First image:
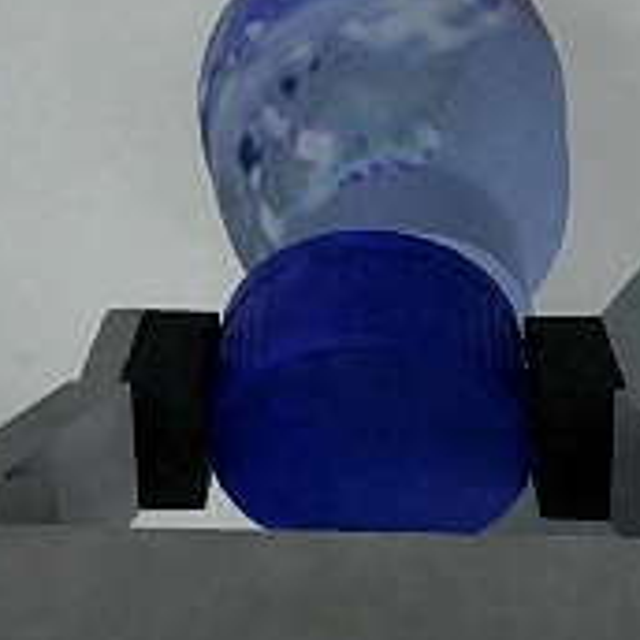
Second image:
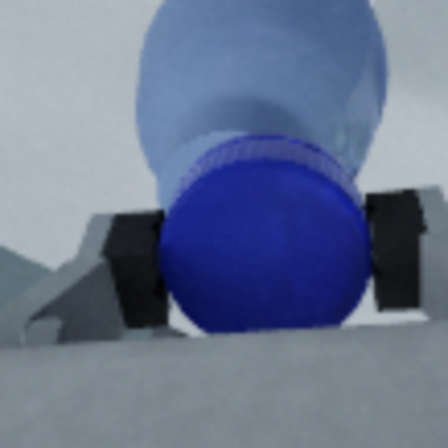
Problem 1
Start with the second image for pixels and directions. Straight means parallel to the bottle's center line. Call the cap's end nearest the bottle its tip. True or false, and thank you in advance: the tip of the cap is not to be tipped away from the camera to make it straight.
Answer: True
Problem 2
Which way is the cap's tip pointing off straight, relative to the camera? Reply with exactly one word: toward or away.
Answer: away
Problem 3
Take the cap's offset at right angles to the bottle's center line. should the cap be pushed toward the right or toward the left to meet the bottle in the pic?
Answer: toward the left
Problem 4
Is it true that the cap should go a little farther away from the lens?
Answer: No
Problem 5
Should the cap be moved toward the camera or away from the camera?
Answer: toward the camera
